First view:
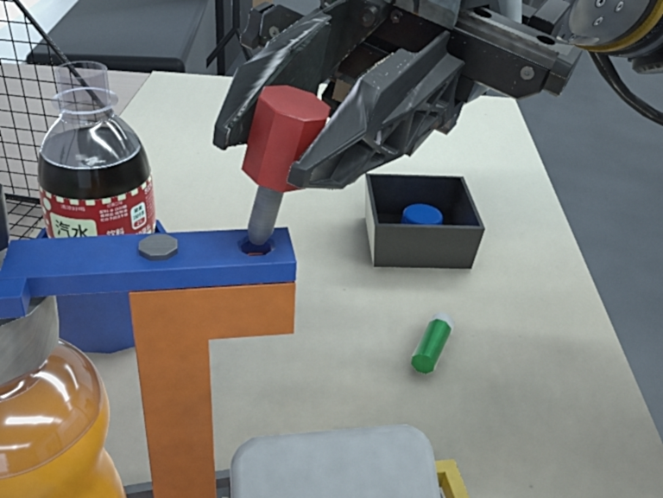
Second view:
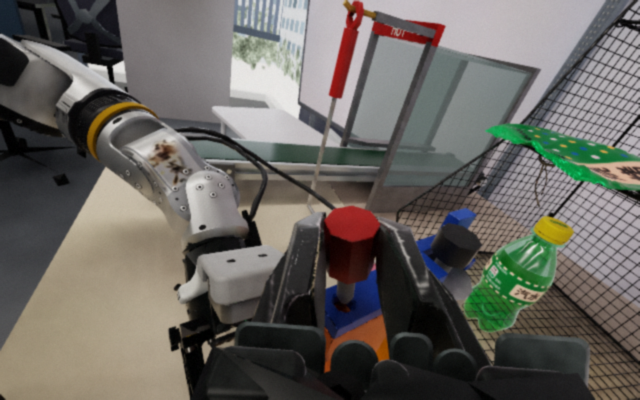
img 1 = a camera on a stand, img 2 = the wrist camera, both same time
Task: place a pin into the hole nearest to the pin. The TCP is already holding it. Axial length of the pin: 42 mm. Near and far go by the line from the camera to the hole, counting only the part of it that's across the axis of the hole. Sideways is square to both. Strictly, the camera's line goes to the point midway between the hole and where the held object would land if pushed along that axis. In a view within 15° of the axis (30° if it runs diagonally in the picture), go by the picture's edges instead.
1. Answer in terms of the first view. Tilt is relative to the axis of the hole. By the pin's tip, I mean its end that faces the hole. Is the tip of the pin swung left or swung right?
It's swung left.
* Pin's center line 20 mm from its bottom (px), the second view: (347, 267)
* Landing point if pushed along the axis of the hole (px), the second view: (343, 301)
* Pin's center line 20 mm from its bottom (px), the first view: (274, 179)
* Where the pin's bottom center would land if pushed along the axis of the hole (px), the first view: (256, 245)

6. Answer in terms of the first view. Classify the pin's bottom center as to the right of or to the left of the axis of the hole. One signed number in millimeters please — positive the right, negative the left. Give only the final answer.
0.1
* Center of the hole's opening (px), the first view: (256, 245)
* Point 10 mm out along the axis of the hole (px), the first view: (256, 213)
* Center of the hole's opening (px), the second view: (344, 302)
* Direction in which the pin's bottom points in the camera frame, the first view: [-0.28, 0.79, 0.54]
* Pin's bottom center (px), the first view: (256, 241)
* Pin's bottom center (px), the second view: (344, 299)

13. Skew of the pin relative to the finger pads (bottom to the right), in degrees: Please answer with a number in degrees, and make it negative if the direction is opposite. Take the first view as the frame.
0

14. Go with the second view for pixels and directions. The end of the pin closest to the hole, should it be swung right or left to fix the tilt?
It should be swung left.

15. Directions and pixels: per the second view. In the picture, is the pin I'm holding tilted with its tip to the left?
No
